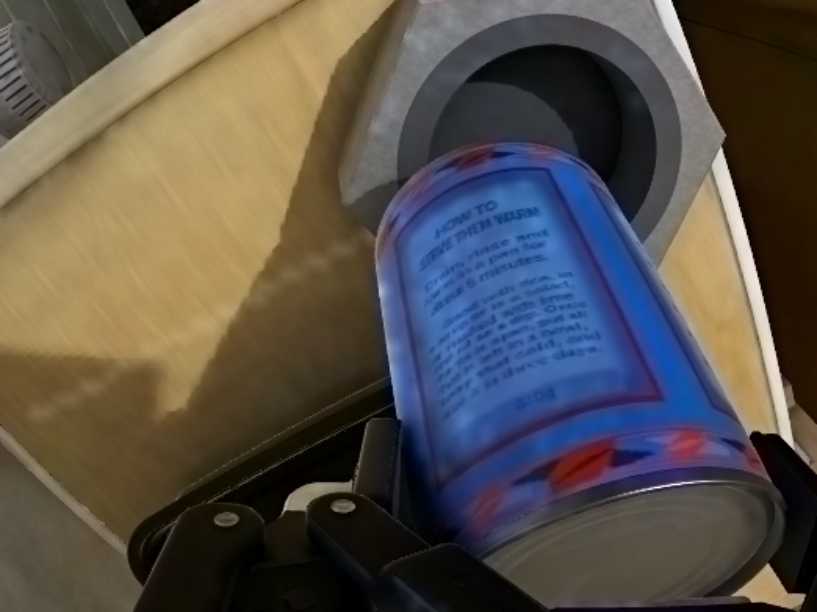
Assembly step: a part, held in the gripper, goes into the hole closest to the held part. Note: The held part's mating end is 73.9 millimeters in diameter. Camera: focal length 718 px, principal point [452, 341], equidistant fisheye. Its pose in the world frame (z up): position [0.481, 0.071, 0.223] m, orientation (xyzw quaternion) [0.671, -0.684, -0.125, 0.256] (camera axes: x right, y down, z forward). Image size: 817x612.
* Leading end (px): [497, 246]
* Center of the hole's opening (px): [547, 163]
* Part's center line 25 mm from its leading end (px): [516, 300]
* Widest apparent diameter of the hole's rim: 237 px
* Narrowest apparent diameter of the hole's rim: 217 px
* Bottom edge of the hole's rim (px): [540, 271]
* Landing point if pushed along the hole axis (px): [479, 216]

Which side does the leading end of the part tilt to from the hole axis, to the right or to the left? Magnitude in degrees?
Right, 0.8°

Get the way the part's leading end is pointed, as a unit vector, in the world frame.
[0.22, -0.01, -0.98]

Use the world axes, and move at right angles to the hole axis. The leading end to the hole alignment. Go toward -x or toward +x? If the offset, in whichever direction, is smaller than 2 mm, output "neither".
+x

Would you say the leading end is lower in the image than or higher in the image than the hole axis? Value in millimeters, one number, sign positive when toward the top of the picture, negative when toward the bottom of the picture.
-17.2

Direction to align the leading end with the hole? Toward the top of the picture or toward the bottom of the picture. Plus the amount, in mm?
Up, 17.2 mm

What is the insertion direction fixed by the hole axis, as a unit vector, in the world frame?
[0.00, 0.00, -1.00]

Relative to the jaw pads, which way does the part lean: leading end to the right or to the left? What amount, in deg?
Left, 11.0°

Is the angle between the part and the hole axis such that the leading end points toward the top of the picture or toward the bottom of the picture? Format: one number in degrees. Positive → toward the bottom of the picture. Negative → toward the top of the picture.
-12.7

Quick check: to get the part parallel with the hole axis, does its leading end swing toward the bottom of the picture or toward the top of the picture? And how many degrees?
Down, 12.7°
